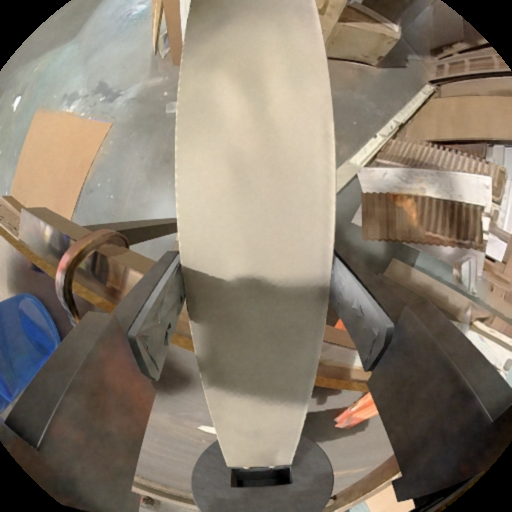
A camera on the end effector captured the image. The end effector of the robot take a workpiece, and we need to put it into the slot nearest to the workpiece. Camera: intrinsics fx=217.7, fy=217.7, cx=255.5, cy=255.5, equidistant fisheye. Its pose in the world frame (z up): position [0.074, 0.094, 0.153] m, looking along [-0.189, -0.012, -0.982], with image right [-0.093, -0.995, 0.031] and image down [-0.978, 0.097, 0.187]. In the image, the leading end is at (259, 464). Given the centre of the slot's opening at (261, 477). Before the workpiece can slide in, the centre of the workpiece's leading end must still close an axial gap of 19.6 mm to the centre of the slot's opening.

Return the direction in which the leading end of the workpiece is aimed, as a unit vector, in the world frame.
[-0.99, 0.08, -0.08]
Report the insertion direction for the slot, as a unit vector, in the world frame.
[-1.00, 0.00, 0.00]
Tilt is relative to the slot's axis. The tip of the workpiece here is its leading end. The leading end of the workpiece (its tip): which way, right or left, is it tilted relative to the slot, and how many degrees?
Left, 4°
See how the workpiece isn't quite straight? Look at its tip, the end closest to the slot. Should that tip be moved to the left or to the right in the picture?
Right
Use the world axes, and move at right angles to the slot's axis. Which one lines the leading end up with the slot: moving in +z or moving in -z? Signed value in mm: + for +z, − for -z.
5
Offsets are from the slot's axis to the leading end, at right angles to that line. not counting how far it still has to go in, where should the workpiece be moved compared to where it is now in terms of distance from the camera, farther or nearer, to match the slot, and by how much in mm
nearer, 5 mm
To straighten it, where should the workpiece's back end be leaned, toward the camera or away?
It should be leaned away from the camera.
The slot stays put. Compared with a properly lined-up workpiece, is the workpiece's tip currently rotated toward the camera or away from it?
The tip is rotated 5° away from the camera.
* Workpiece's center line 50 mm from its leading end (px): (259, 439)
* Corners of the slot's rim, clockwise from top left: (231, 468), (290, 465), (293, 483), (230, 487)
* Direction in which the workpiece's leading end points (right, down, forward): [0.01, 0.96, 0.26]
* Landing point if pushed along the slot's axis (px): (261, 472)
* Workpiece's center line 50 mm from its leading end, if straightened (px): (252, 435)
